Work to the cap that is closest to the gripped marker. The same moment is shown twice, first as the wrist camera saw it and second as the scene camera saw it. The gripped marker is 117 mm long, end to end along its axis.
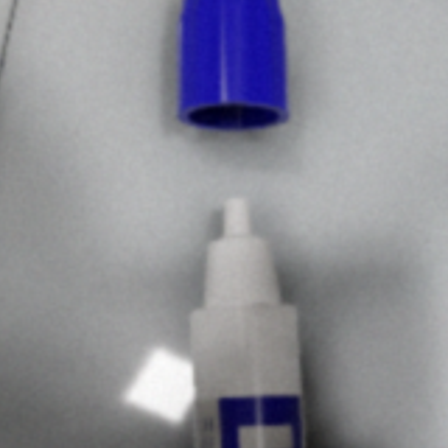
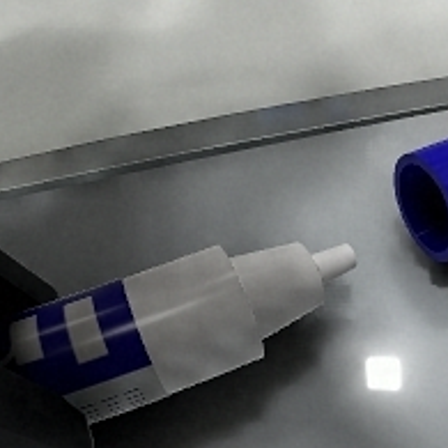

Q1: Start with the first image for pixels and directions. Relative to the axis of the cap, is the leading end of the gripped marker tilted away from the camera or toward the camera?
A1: away

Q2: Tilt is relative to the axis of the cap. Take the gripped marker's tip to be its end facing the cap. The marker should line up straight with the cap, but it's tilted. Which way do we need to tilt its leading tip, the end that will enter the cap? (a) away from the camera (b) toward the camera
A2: b

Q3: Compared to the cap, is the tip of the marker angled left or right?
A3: Left.

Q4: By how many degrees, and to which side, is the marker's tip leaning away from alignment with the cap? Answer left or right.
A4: 3.2 degrees, left
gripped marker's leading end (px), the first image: [235, 201]
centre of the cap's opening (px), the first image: [233, 116]
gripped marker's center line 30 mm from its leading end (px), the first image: [246, 381]
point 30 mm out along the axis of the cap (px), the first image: [234, 296]
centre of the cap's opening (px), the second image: [424, 208]
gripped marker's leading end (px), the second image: [350, 255]
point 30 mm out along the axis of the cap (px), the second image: [246, 279]
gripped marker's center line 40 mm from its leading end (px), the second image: [98, 352]
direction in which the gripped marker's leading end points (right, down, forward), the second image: [0.89, -0.30, 0.34]
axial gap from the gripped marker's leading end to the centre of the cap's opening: 13.7 mm
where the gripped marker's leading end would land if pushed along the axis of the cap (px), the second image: [424, 224]
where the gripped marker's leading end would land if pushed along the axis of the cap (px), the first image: [234, 121]
